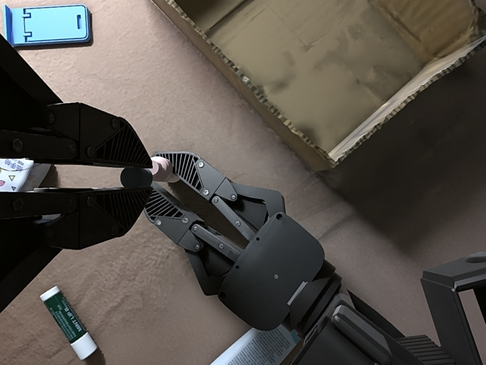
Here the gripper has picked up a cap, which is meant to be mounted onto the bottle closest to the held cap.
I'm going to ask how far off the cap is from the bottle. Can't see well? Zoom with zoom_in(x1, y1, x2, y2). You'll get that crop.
zoom_in(110, 120, 210, 220)
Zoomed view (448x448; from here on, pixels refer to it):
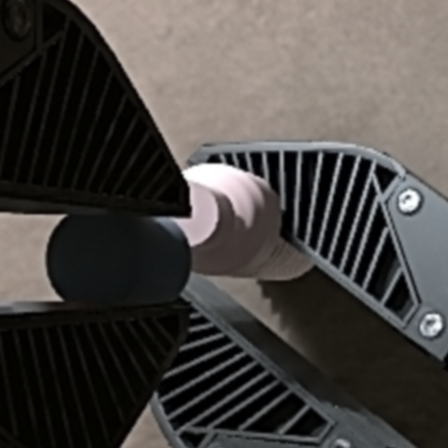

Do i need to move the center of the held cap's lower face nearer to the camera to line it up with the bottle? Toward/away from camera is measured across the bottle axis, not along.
no

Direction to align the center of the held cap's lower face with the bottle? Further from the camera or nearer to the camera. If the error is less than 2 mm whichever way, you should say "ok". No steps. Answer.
further

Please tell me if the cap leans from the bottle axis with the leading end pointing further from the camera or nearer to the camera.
nearer

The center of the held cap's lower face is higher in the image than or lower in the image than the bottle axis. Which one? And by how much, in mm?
8.4 mm lower

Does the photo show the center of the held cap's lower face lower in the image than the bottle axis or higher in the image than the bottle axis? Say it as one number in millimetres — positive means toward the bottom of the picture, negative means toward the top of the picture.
8.4

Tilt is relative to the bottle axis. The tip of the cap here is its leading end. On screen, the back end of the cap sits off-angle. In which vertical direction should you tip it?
Up

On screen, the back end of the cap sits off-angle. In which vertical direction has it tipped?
Down
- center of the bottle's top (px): (184, 213)
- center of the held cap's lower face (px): (150, 261)
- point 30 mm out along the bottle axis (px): (123, 201)
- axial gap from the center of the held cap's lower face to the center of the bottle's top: 27.2 mm
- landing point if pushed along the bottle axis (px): (202, 265)
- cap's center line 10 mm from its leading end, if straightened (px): (127, 259)
